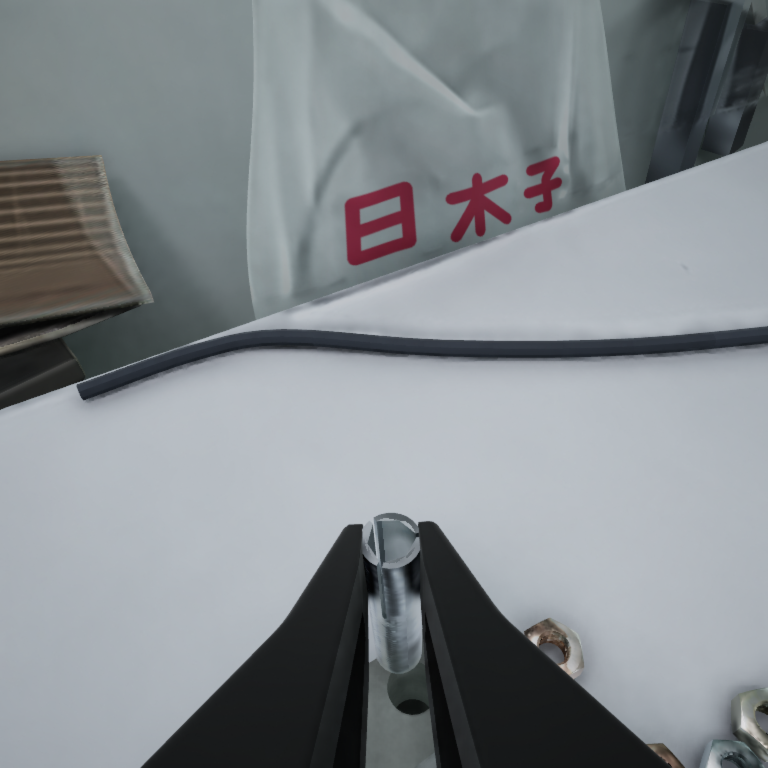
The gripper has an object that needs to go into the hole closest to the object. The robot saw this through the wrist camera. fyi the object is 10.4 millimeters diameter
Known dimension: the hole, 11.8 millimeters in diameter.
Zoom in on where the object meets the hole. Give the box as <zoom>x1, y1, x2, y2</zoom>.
<zoom>310, 540, 520, 750</zoom>
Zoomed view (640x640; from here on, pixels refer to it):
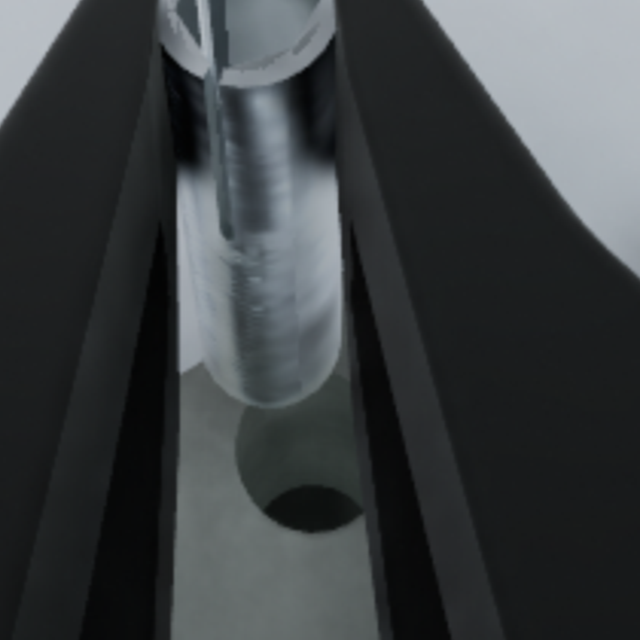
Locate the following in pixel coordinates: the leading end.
[270, 332]
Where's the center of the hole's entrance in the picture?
[311, 448]
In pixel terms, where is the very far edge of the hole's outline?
[307, 368]
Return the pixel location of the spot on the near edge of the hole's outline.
[316, 533]
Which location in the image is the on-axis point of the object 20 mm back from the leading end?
[261, 213]
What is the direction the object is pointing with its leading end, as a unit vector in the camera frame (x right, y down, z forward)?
[0.05, 0.71, 0.71]
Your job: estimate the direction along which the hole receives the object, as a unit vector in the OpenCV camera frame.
[0.04, 0.71, 0.71]
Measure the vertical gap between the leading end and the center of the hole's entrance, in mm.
14.3
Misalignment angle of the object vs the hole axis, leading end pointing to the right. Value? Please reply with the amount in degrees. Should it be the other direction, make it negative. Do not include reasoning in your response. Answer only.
0
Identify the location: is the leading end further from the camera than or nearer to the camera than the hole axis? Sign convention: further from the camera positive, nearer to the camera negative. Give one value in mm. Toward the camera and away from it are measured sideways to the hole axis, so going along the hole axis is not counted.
3.4
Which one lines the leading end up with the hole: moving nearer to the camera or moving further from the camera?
Nearer
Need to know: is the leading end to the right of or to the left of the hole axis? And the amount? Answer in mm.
2.8 mm left
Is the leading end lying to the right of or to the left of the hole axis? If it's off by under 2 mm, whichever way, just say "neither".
Left
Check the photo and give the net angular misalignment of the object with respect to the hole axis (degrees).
0
